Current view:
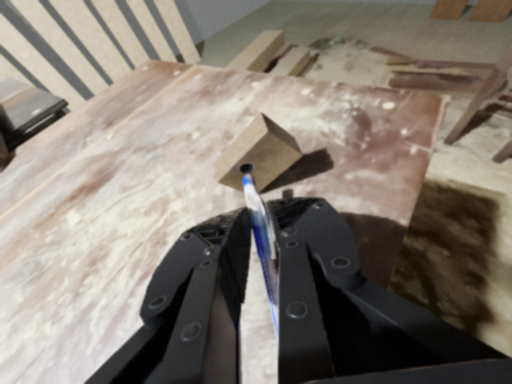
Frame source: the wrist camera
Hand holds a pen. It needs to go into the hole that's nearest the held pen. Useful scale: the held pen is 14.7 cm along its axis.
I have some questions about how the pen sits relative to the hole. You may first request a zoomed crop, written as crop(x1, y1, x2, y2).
crop(200, 140, 300, 240)
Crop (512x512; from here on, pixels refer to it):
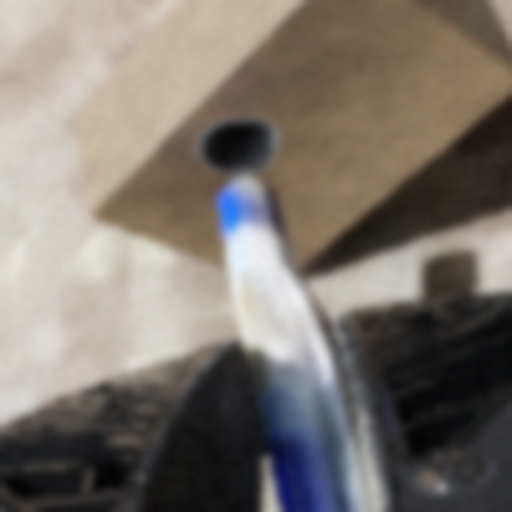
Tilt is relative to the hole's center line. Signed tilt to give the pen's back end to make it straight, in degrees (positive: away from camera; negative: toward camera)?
-11°
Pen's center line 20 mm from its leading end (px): (272, 308)
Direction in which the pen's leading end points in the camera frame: [-0.20, -0.88, 0.43]
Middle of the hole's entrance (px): (237, 148)
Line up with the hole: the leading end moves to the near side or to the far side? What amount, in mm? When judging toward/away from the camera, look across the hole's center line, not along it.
2 mm to the near side
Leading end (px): (245, 186)
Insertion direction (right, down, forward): [-0.20, -0.78, 0.60]
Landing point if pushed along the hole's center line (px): (238, 156)
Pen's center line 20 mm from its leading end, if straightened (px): (271, 294)
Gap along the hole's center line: 6 mm
